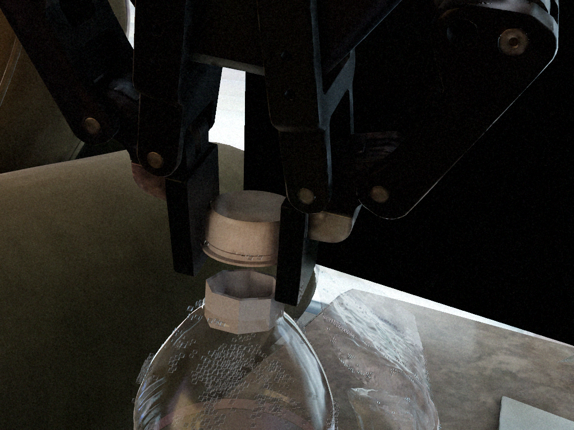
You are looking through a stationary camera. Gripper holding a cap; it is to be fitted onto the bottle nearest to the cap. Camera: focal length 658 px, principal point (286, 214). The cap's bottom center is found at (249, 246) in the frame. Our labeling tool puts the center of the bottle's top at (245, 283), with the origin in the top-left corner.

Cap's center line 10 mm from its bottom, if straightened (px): (251, 215)
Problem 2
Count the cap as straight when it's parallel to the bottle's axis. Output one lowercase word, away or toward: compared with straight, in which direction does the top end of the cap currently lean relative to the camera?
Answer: toward
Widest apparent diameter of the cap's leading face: 98 px
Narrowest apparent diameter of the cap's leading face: 41 px
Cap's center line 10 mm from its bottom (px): (251, 216)
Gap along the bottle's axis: 10.6 mm
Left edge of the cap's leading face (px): (200, 243)
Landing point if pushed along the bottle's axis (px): (247, 277)
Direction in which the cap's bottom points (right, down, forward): [-0.08, 0.92, 0.38]
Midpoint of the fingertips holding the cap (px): (246, 268)
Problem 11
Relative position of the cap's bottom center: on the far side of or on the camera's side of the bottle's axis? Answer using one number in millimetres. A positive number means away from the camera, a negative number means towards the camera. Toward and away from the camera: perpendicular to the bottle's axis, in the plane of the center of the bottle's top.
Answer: 5.1
